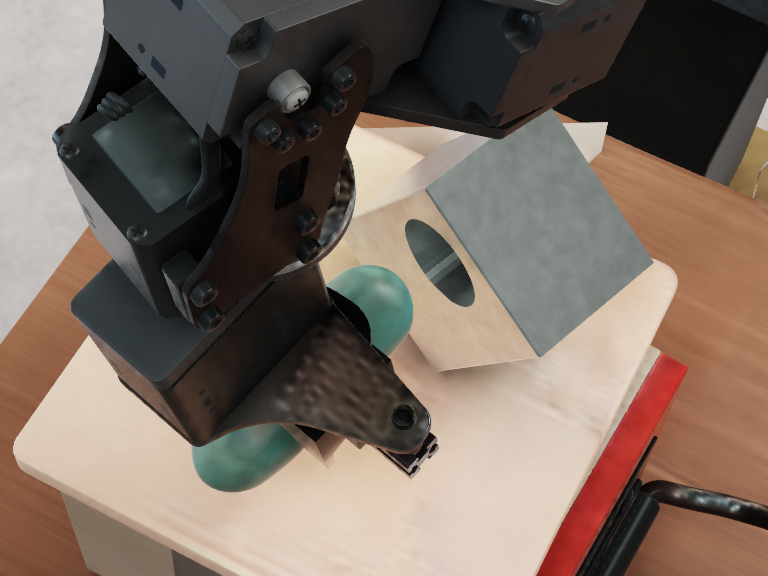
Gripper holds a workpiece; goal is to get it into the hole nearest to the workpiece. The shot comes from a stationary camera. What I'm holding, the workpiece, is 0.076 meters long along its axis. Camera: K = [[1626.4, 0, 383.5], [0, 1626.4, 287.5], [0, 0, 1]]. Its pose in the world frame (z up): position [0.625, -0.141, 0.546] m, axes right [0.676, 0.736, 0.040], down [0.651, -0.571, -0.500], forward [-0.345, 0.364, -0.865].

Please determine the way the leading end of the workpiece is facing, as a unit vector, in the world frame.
[-0.07, 0.98, 0.21]
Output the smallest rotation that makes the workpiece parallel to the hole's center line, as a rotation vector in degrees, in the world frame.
[-12, 0, -4]
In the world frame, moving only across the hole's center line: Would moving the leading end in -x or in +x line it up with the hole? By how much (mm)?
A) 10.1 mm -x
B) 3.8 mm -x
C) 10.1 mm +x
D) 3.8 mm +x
D
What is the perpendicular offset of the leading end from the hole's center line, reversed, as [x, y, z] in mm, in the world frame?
[3.8, 0.0, -0.6]
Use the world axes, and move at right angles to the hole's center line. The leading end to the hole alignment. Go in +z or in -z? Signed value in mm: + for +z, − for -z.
-0.6
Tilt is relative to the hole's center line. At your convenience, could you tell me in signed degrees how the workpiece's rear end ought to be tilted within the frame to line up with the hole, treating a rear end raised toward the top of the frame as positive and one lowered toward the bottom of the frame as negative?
+7.9°
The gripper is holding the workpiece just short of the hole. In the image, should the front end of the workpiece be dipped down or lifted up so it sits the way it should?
down
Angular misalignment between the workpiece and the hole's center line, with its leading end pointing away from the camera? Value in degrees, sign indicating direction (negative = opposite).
-9.8
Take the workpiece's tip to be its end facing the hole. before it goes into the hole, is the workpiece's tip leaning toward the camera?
yes
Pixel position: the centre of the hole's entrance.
(439, 263)
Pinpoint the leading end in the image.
(399, 277)
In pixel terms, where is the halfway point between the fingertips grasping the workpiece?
(299, 380)
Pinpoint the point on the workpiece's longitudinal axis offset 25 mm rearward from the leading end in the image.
(335, 342)
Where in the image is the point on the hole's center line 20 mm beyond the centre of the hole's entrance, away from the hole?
(385, 305)
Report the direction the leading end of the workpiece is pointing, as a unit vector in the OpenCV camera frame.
[0.68, -0.70, 0.20]
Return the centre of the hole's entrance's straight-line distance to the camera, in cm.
44.7 cm
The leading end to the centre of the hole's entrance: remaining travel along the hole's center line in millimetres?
11.7 mm
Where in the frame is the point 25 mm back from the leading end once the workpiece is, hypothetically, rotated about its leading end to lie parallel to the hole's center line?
(330, 330)
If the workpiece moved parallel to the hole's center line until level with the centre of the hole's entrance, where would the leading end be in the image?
(430, 253)
